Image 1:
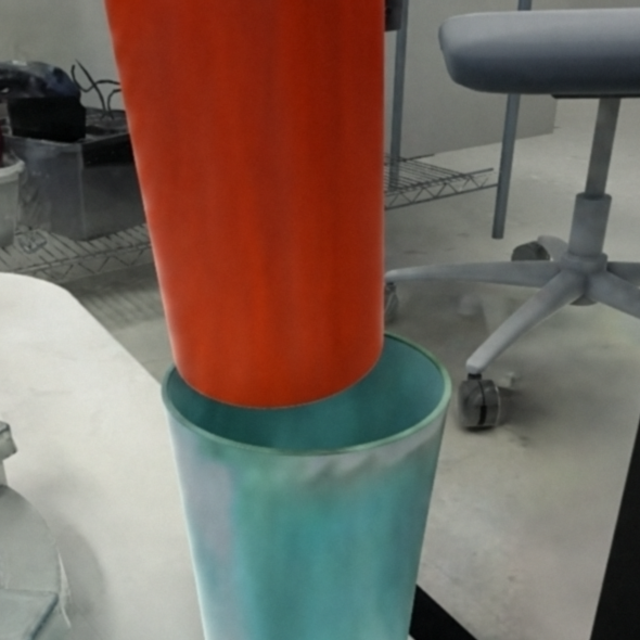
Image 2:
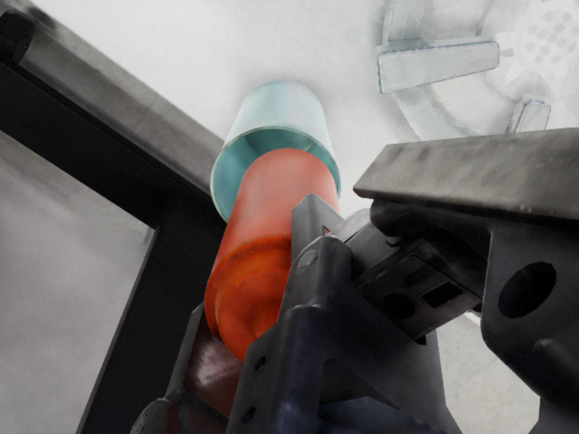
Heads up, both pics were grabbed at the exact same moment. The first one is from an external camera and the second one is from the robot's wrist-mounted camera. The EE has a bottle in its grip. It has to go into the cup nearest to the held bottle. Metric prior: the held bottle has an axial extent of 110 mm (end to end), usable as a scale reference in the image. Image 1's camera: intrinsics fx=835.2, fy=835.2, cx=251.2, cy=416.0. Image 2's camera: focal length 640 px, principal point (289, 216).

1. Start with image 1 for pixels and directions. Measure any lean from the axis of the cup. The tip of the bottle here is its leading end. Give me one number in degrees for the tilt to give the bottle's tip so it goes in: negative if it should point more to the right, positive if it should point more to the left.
+3°

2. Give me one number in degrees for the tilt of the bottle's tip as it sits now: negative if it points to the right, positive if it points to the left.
-3°

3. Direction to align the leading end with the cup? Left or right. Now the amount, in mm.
right, 4.2 mm

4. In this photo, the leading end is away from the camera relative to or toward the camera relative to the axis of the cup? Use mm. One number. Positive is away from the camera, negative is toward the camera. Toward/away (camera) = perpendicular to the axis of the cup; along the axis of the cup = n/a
1.8

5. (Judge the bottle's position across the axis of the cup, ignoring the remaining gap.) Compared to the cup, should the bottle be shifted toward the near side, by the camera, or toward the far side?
Toward the near side, 1.8 mm.

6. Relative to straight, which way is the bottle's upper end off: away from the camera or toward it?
Its upper end is off toward the camera.
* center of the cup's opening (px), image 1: (304, 377)
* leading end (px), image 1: (278, 347)
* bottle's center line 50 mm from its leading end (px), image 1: (246, 18)
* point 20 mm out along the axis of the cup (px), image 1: (303, 259)
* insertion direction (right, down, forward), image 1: [0.04, 0.87, 0.49]
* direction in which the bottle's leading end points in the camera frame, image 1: [0.10, 0.78, 0.61]
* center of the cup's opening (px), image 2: (275, 188)
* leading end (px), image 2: (287, 194)
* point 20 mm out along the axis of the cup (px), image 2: (273, 215)
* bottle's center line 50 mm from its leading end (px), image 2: (284, 249)
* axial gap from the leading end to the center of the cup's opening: 4.6 mm
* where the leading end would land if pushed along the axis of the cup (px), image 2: (288, 188)
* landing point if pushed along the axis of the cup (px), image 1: (278, 372)

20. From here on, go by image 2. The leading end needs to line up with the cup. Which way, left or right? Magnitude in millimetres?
left, 4.6 mm
